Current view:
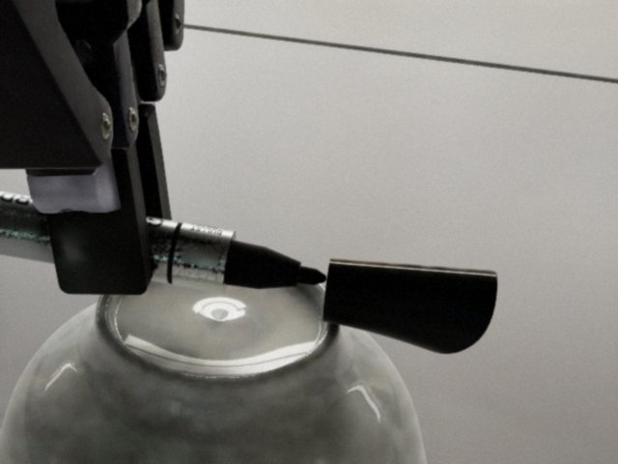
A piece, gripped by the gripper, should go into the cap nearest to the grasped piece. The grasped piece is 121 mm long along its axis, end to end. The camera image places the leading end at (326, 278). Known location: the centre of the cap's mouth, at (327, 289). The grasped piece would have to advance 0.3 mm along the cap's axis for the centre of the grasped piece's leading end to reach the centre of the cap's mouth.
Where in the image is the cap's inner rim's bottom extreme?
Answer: (323, 317)
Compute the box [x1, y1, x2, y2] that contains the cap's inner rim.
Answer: [323, 262, 330, 317]
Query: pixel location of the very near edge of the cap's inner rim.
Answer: (325, 289)
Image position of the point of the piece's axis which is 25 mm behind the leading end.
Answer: (224, 261)
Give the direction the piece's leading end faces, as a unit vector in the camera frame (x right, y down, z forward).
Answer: [0.99, 0.17, -0.04]
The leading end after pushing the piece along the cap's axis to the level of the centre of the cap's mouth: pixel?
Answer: (327, 279)
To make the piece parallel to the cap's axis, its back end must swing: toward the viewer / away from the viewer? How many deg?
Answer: 2° away
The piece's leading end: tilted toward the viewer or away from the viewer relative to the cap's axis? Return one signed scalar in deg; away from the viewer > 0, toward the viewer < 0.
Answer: 2
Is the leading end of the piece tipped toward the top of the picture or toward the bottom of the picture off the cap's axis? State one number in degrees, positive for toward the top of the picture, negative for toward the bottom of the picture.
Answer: -3
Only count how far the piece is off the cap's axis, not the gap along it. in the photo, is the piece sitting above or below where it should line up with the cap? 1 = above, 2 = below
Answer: 1
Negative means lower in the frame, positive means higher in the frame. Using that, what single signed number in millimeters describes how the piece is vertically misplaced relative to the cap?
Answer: +2.6 mm
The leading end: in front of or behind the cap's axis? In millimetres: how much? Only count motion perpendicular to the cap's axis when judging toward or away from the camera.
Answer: Hard to tell from this view: probably between 5.0 mm in front and 16.0 mm behind. I'd look again from closer, or from another side.
